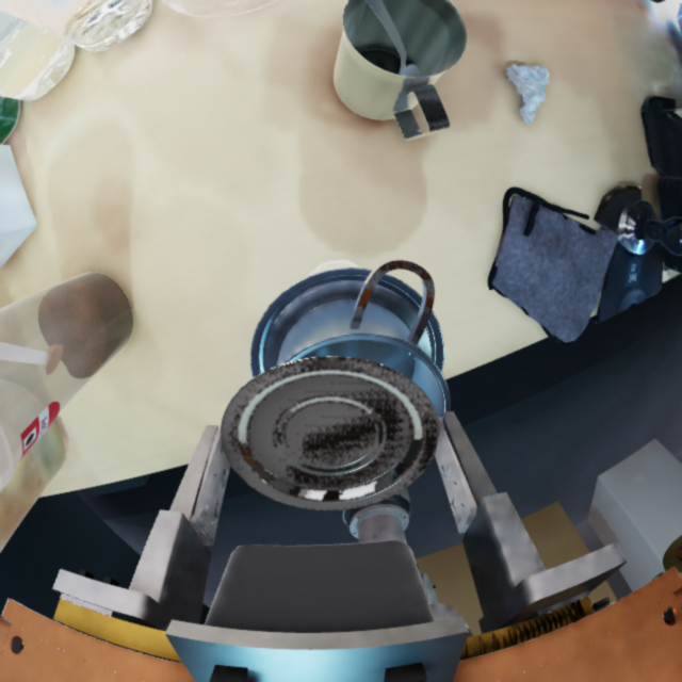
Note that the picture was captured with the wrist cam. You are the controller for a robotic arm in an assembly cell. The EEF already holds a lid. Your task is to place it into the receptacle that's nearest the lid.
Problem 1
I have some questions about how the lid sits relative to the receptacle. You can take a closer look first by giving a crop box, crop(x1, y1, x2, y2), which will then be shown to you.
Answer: crop(160, 230, 520, 590)
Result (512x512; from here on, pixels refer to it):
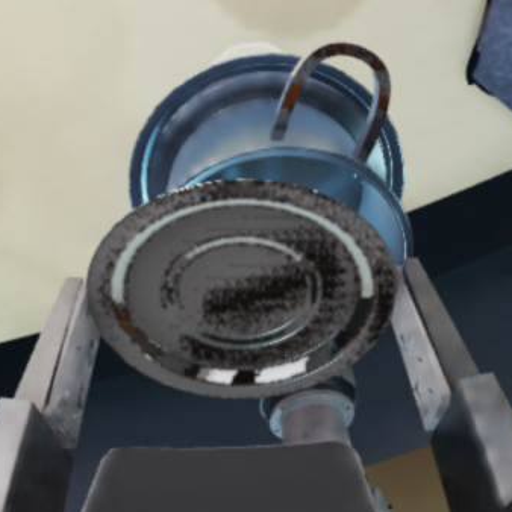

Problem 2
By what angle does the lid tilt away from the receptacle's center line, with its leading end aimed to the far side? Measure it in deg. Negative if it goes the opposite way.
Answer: -6

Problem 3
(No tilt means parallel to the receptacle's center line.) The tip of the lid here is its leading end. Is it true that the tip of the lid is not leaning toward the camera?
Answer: No
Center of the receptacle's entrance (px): (281, 274)
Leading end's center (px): (242, 292)
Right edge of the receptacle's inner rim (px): (404, 259)
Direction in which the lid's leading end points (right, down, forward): [-0.04, -0.48, 0.87]
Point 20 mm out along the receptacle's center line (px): (289, 327)
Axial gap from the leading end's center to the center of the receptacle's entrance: 5.8 mm
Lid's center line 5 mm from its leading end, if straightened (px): (242, 305)
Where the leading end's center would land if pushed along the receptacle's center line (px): (241, 278)
